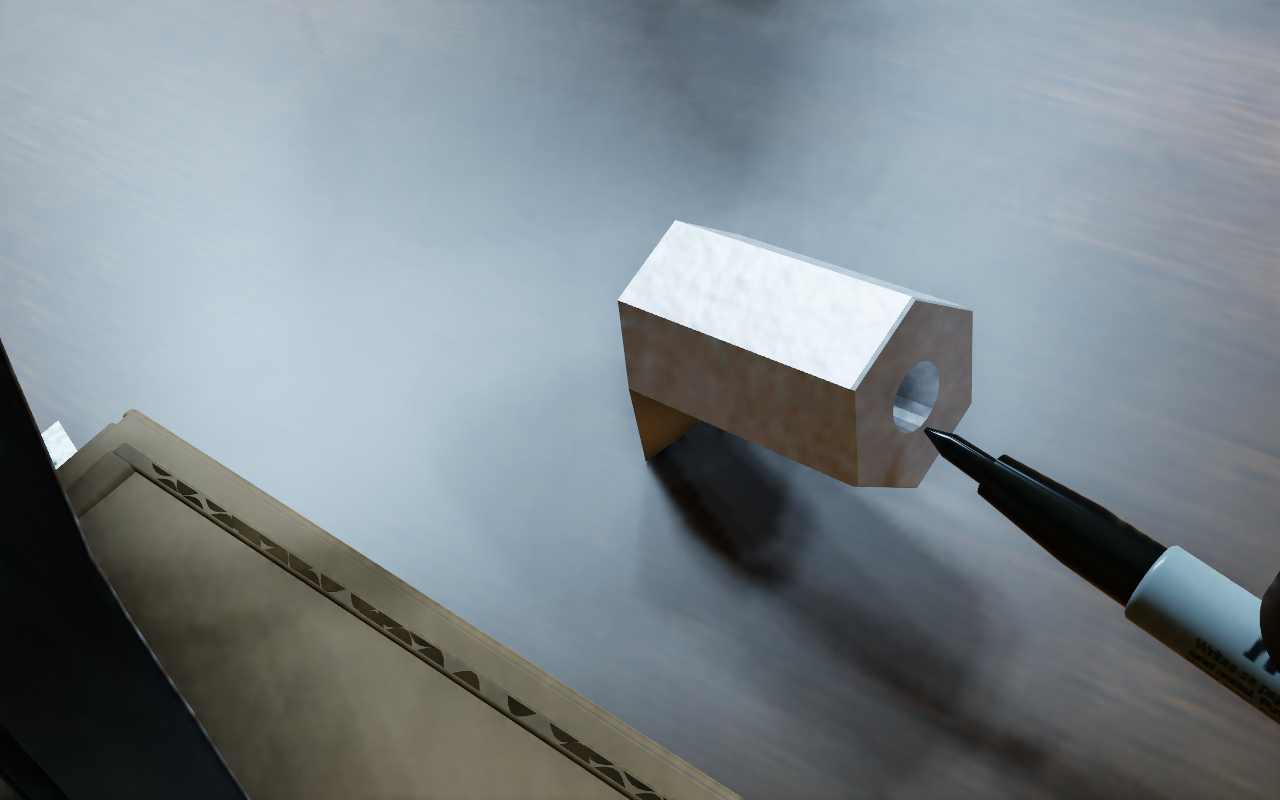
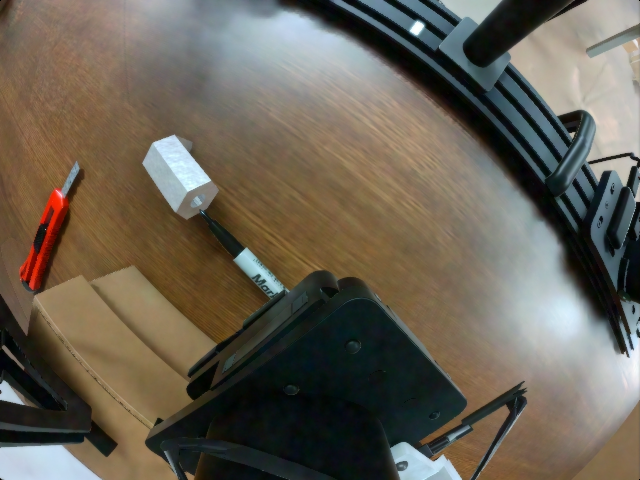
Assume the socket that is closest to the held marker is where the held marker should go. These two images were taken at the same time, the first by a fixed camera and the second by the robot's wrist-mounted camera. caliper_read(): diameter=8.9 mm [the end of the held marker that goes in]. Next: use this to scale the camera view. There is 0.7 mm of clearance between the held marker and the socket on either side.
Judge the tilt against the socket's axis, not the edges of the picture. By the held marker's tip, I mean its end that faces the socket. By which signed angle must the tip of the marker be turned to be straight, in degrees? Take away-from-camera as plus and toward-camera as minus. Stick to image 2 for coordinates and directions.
+17°

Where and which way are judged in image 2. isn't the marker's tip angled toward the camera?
yes

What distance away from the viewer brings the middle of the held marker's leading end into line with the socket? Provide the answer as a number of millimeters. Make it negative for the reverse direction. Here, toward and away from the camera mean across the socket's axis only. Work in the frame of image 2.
-2.8

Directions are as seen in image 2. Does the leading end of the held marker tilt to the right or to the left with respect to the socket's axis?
left

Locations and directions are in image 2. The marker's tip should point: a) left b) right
b
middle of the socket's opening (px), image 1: x=916, y=397
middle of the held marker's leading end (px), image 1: x=925, y=429
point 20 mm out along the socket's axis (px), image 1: x=1042, y=444
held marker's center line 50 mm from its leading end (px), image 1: x=1256, y=652
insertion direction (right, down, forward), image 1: [-0.70, -0.31, 0.65]
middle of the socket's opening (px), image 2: x=198, y=200
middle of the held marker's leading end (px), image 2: x=199, y=209
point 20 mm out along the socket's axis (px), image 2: x=217, y=225
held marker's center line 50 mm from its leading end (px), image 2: x=257, y=272
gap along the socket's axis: 3.5 mm
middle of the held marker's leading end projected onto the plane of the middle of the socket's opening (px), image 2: x=196, y=205
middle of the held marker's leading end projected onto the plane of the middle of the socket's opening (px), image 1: x=905, y=421
